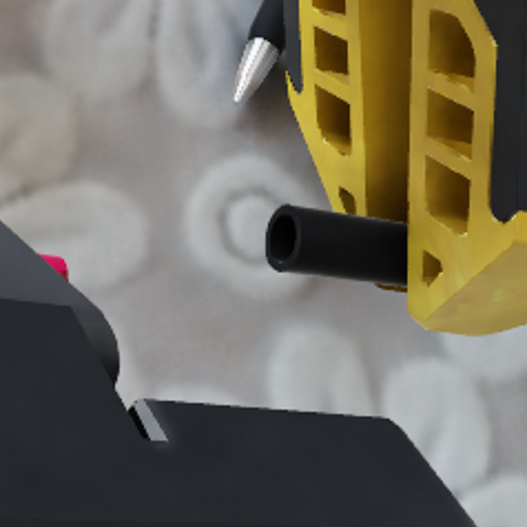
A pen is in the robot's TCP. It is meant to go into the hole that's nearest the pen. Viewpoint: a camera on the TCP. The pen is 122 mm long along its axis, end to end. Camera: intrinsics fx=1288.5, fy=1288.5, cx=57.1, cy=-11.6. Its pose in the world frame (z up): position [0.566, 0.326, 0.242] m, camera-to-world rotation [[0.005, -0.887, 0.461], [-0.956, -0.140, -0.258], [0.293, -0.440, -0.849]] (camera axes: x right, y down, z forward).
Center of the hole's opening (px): (282, 237)
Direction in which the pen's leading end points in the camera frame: [0.85, 0.21, 0.48]

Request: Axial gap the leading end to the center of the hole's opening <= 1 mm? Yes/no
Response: No
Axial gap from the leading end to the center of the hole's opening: 38.9 mm
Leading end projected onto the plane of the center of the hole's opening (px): (289, 310)
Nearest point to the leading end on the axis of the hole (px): (54, 206)

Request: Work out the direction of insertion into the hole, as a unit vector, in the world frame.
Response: [0.00, -0.99, -0.12]

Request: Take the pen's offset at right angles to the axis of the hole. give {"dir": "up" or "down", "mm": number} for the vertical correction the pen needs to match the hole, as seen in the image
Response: {"dir": "up", "mm": 10.7}

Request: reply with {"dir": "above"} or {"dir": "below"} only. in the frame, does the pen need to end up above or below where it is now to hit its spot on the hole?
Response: {"dir": "above"}

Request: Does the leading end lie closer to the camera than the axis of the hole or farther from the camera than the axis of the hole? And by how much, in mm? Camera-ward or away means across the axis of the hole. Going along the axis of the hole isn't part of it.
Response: Closer, 3.7 mm

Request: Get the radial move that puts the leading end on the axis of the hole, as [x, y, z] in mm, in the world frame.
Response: [11.3, 0.1, -0.3]

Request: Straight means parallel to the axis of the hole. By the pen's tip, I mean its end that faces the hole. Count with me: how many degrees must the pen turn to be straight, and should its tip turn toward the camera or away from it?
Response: 8 degrees, toward the camera.

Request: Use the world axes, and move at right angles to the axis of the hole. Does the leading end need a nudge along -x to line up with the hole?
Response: No

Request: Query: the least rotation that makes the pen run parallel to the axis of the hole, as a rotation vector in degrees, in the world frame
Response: [-7, 0, -2]
